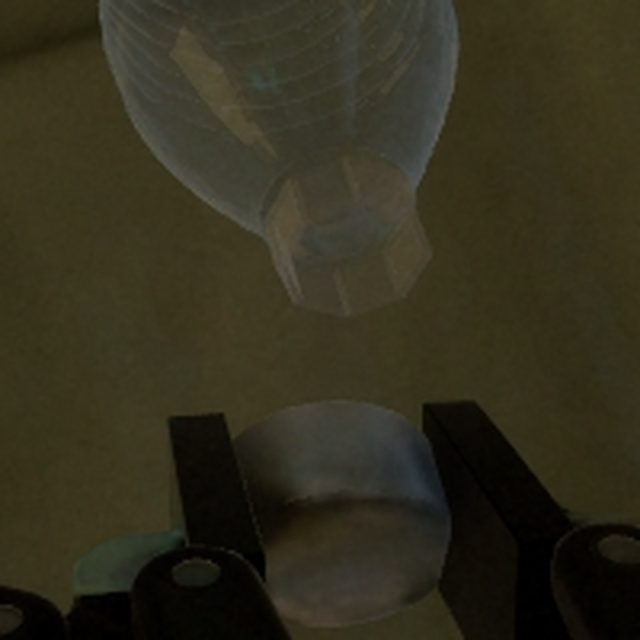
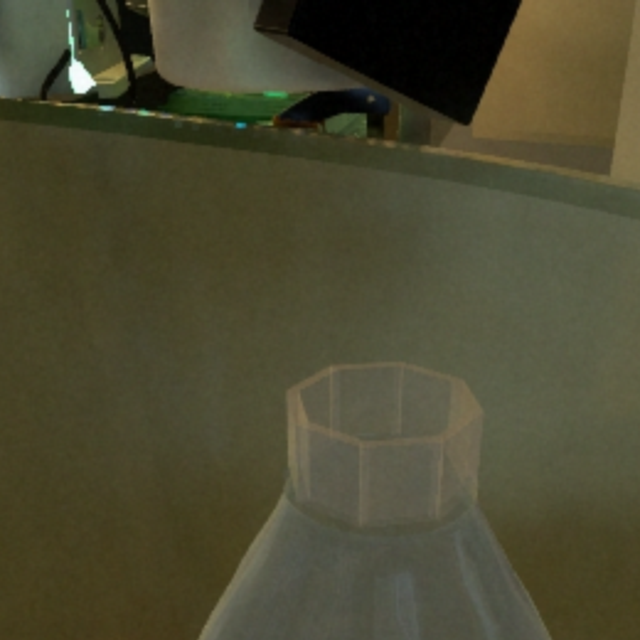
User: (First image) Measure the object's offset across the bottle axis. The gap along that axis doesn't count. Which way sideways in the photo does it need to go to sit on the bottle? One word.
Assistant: right

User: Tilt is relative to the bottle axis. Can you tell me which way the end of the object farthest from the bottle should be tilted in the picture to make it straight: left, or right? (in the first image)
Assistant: Right

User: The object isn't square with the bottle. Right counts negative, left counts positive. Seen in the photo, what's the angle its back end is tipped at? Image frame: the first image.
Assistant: 2.1°

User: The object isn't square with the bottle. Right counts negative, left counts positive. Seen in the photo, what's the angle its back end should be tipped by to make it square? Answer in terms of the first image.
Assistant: -2.1°

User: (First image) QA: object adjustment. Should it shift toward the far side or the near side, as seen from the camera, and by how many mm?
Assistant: Near side, 1.7 mm

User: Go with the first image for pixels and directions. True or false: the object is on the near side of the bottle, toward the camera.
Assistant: False

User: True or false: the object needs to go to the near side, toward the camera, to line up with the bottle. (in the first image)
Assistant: True
